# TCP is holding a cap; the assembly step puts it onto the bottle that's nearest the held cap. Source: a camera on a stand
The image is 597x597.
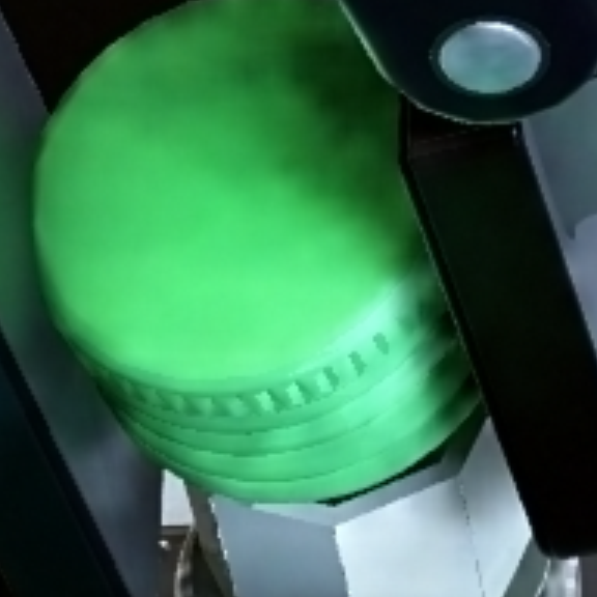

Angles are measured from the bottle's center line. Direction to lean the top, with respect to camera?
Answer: Away from the camera.
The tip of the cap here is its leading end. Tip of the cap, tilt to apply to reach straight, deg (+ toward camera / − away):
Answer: 15°
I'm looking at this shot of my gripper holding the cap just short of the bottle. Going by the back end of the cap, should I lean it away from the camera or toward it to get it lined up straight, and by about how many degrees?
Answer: Away from the camera, 15°
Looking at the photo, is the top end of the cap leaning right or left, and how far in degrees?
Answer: Left, 9°
